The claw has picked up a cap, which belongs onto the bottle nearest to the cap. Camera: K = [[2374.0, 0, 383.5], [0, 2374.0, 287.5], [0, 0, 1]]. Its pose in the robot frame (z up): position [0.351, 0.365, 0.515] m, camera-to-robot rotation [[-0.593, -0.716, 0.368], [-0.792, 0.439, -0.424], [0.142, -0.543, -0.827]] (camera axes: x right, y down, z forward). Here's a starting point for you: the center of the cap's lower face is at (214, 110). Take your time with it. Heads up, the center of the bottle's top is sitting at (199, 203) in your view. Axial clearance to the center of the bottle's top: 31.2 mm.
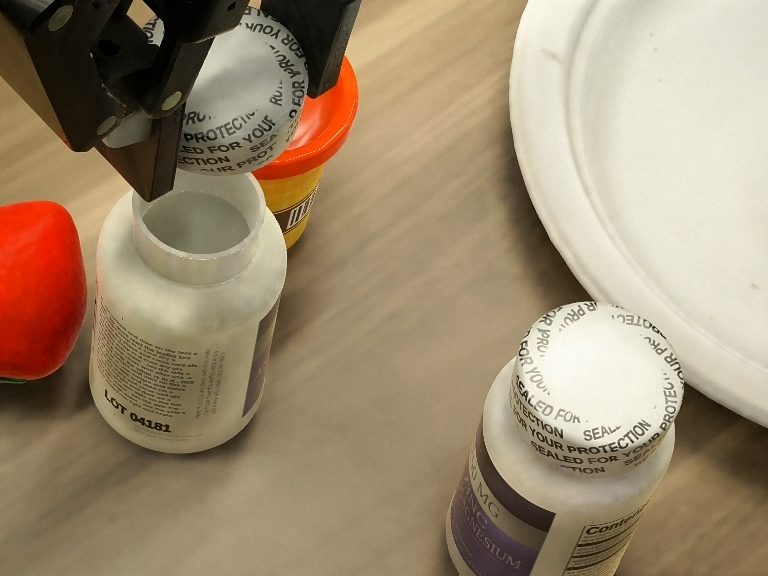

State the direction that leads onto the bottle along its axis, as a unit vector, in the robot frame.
[0.00, 0.00, -1.00]
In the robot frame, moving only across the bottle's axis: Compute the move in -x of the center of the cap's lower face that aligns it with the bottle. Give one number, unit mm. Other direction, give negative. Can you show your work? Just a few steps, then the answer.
Move right ≈ -0.6 mm, along [-0.65, -0.76, 0.00]
Move away from the camera ≈ -4.0 mm, along [0.76, -0.65, 0.00]
x: -0.6 × -0.65 + -4.0 × 0.76 = -2.6 mm
=> 2.6
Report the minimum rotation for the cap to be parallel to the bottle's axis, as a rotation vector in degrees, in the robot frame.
[1, 1, 0]
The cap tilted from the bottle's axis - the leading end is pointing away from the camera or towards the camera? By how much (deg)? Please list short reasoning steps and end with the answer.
If it were straight, the cap would be seen about 38° from end-on
It's seen about 36° from end-on
Its top leans 38 - 36 = 2° towards the camera, so its leading end points away from the camera
=> 2° away
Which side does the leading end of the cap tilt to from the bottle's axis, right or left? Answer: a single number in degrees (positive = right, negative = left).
0
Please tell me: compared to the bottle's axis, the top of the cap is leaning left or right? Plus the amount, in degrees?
0°
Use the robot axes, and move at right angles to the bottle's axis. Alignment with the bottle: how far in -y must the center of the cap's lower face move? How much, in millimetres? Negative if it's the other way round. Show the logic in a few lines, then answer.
Move right ≈ -0.6 mm, along [-0.65, -0.76, 0.00]
Move away from the camera ≈ -4.0 mm, along [0.76, -0.65, 0.00]
y: -0.6 × -0.76 + -4.0 × -0.65 = 3.1 mm
=> -3.1
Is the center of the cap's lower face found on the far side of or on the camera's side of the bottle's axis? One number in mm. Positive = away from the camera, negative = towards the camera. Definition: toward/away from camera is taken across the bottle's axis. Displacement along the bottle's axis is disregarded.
4.0
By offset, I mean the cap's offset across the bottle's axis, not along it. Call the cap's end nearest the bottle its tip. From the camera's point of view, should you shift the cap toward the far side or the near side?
The near side
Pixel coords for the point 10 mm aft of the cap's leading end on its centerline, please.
(217, 83)
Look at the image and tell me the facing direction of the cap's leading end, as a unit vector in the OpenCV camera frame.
[-0.14, 0.52, 0.84]
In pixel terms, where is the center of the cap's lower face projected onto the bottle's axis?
(210, 123)
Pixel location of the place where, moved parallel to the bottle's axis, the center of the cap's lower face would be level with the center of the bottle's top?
(203, 190)
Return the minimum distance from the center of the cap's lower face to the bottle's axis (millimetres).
4.1
